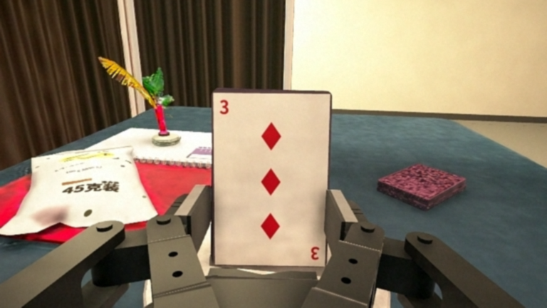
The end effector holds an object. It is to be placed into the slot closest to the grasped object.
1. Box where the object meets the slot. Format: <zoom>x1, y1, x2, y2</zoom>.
<zoom>190, 48, 450, 308</zoom>
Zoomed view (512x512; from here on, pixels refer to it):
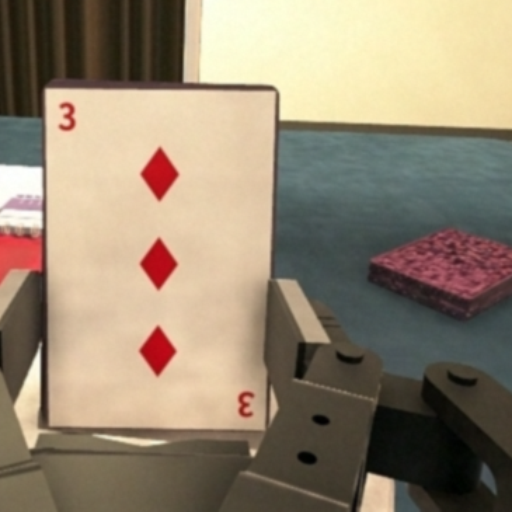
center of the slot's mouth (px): [153, 427]
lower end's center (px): [154, 426]
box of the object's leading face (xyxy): [46, 418, 265, 434]
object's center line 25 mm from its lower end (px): [156, 335]
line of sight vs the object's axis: 63.9 degrees
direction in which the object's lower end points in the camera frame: [-0.02, 0.99, 0.11]
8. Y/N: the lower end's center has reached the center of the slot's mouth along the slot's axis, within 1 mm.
yes
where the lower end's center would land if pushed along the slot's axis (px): [153, 427]
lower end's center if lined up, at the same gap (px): [153, 425]
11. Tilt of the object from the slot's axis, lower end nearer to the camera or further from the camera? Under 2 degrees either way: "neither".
nearer
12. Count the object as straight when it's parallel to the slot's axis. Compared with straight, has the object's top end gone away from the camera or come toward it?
Away
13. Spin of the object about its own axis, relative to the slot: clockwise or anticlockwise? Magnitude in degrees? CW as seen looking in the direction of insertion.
5.5 degrees anticlockwise
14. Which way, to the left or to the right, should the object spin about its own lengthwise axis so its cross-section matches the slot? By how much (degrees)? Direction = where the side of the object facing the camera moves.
5.5 degrees left
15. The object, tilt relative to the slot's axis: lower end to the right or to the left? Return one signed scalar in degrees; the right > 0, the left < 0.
-0.5
